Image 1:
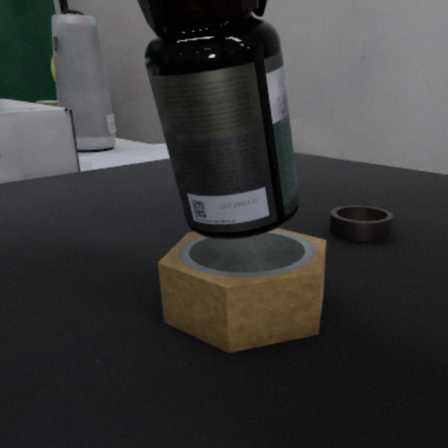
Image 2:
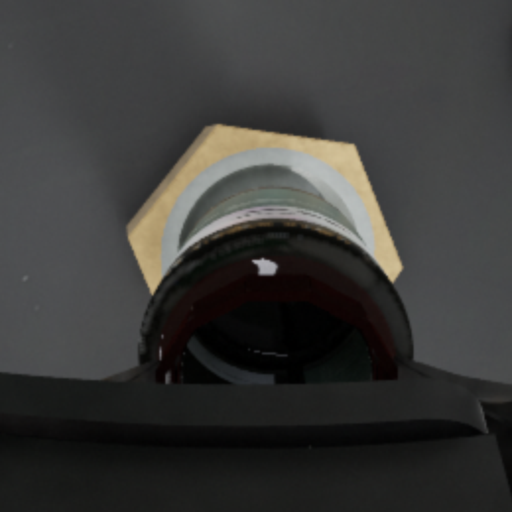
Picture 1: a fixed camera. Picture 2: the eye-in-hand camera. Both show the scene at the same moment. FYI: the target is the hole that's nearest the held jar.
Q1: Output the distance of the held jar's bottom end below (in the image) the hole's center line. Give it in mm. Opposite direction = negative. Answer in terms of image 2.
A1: 3.8

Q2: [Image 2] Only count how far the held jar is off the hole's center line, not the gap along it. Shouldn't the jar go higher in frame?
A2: Yes

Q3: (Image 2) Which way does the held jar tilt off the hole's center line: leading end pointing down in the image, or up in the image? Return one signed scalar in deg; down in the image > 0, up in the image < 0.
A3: -3.5

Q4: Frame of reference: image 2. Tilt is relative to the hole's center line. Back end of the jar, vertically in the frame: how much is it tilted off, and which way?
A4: 3.5°, down

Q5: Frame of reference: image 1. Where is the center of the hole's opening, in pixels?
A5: x=247, y=249

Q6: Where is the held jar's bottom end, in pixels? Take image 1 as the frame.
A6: x=244, y=215

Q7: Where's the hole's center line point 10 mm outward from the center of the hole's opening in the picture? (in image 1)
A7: x=246, y=233

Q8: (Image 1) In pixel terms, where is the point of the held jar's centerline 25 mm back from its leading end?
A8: x=236, y=173

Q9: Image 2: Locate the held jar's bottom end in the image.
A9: x=273, y=276

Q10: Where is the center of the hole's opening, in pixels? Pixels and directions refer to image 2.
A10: x=270, y=256

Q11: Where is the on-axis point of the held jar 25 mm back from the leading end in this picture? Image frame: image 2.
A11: x=274, y=294

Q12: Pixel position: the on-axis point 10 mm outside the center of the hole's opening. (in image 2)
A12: x=276, y=259

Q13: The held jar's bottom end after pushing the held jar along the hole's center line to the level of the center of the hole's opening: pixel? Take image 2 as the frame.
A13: x=261, y=266

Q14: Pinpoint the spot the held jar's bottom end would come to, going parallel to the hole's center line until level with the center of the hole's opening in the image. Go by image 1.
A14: x=244, y=252

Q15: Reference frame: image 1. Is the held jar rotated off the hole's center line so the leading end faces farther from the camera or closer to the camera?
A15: Farther

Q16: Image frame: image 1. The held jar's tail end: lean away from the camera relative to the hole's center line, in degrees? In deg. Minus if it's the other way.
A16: -8.1
